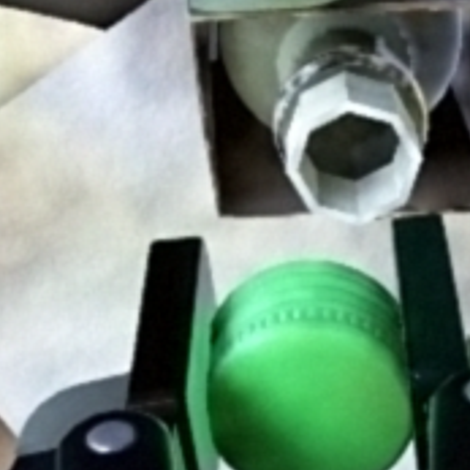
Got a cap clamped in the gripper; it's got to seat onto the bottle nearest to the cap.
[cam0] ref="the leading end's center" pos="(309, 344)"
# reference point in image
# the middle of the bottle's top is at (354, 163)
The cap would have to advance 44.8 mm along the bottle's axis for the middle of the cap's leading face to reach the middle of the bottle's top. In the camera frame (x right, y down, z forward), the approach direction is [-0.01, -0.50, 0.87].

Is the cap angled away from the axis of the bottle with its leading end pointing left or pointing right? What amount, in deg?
0°

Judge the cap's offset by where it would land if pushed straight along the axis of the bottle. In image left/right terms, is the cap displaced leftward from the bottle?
Yes

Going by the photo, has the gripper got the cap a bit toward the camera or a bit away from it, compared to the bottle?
A bit away from the camera, 5.6 mm.

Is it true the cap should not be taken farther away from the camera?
Yes

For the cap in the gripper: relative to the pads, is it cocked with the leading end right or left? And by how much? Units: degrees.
0°

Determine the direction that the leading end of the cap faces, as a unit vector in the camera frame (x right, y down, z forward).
[-0.01, -0.50, 0.87]

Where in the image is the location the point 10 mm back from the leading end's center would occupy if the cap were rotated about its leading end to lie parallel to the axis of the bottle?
(310, 385)

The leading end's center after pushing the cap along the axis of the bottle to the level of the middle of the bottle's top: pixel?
(306, 199)
